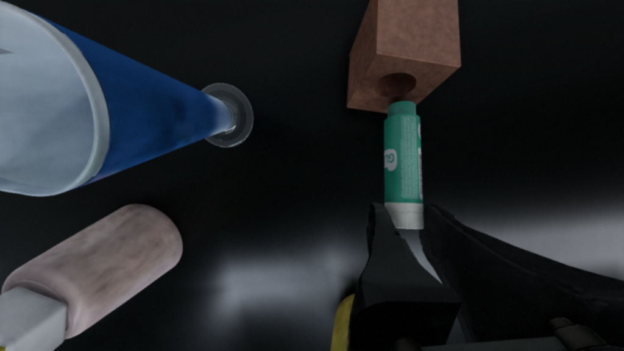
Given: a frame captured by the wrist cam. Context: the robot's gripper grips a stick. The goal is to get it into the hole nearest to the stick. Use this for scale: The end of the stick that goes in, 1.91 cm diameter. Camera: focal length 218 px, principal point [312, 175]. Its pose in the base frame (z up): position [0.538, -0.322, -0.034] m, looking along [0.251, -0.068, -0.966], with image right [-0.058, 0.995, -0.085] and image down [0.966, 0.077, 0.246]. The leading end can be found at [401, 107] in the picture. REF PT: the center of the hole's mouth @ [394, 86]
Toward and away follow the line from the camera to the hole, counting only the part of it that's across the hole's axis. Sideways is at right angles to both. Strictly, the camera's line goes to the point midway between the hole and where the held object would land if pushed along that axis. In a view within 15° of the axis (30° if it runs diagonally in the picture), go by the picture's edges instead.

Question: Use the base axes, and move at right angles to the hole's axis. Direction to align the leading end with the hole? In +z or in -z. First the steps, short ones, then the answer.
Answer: Move right ≈ -3.7 mm, along [-0.13, 0.95, 0.27]
Move away from the camera ≈ -13.3 mm, along [0.42, 0.30, -0.86]
z: -3.7 × 0.27 + -13.3 × -0.86 = 10.4 mm
Answer: +z
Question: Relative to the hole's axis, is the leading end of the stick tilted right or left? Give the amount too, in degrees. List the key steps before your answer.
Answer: Leading end at [401, 107]
50 mm back along its center line: [402, 193]
If it were straight, that would be at [400, 192]
The difference has a component of 2.5 px right
At about 2.0 px/mm, that's 2.5 / 2.0 = 1.2 mm
Its tail end leans asin(1.2 / 50) = 1° that way, so its leading end points left
Answer: left, 1 deg
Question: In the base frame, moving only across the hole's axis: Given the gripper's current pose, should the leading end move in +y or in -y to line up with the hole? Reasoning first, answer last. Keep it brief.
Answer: Move right ≈ -3.7 mm, along [-0.13, 0.95, 0.27]
Move away from the camera ≈ -13.3 mm, along [0.42, 0.30, -0.86]
y: -3.7 × 0.95 + -13.3 × 0.3 = -7.5 mm
Answer: -y
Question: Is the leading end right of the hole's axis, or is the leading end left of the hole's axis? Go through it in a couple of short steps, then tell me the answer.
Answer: Leading end at [401, 107], hole at [394, 86]
Gap along the axis ≈ 5.4 mm
Pushed straight in, it lands at [401, 98]
Its miss has a component of 7.2 px right
Scale that way ≈ 1.93 px/mm
Offset = 7.2 / 1.93 = 3.7 mm
Answer: right
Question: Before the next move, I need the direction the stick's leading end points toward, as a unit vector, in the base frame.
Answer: [-0.92, -0.04, -0.39]
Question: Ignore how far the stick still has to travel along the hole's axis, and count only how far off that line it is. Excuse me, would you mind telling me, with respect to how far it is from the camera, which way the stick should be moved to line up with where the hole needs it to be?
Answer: Nearer the camera
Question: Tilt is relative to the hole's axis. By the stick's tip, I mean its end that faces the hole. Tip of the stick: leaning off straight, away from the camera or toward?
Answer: Toward
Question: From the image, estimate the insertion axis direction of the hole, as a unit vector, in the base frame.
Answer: [-0.90, 0.00, -0.44]
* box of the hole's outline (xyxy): [373, 72, 416, 97]
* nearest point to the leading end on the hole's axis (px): [394, 95]
